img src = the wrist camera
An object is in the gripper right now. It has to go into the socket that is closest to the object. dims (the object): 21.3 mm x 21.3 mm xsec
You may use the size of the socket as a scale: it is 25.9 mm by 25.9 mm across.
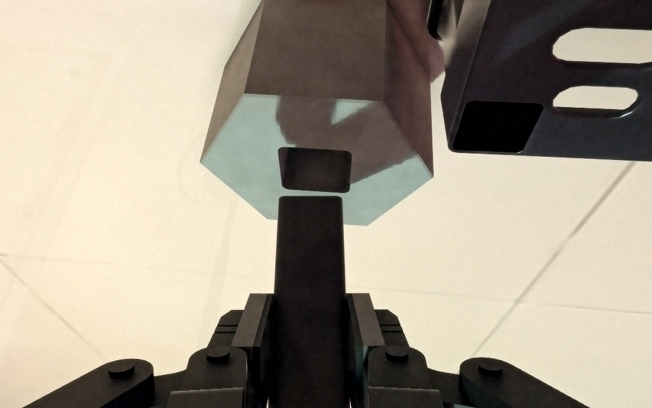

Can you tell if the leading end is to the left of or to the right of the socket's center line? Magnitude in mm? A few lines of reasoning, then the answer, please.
Leading end at (310, 213), socket at (315, 171)
Gap along the axis ≈ 18.3 mm
Pushed straight in, it lands at (315, 171)
Its miss has a component of 0.1 px to the right
Scale that way ≈ 2.76 px/mm
Offset = 0.1 / 2.76 = 0.0 mm
Final answer: 0.0 mm

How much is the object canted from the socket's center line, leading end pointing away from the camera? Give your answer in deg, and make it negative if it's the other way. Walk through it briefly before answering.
If it were straight, the object would be seen about 58° from end-on
It's seen about 55° from end-on
Its rear end leans 58 - 55 = 3° nearer to the camera, so its leading end points further from the camera
Final answer: 3
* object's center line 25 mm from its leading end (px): (310, 278)
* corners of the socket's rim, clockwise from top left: (277, 146), (352, 150), (349, 193), (282, 189)
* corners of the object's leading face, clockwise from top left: (278, 195), (342, 195), (340, 230), (281, 230)
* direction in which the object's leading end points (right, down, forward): [-0.01, -0.81, 0.59]
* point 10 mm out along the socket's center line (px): (312, 194)
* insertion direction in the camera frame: [0.08, -0.84, 0.54]
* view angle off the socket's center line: 54°
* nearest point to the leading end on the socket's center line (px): (310, 213)
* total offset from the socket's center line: 0.1 mm
